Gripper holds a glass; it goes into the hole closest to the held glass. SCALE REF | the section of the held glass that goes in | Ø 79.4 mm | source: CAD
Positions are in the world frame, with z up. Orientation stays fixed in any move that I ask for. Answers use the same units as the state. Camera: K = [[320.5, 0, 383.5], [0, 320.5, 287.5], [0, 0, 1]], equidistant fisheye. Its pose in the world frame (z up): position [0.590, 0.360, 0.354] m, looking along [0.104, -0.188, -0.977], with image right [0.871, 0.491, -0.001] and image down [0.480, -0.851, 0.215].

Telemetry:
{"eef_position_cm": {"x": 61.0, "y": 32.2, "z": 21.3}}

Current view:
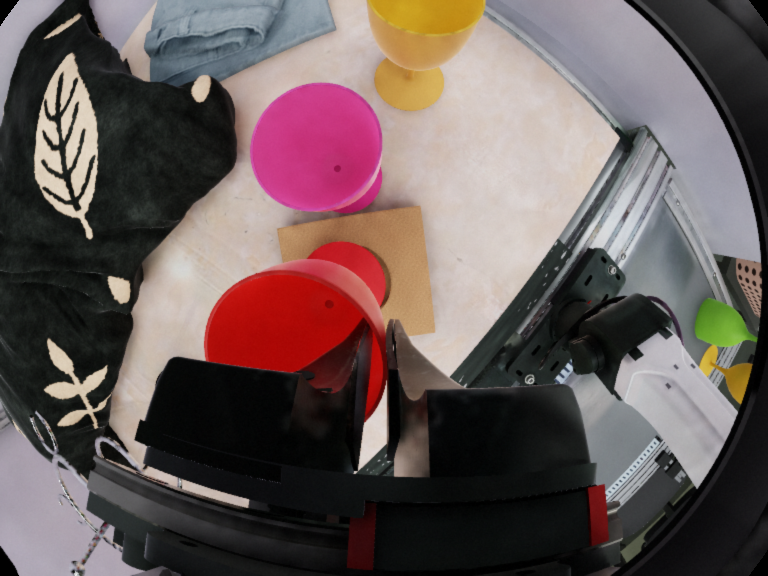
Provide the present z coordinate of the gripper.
21.3
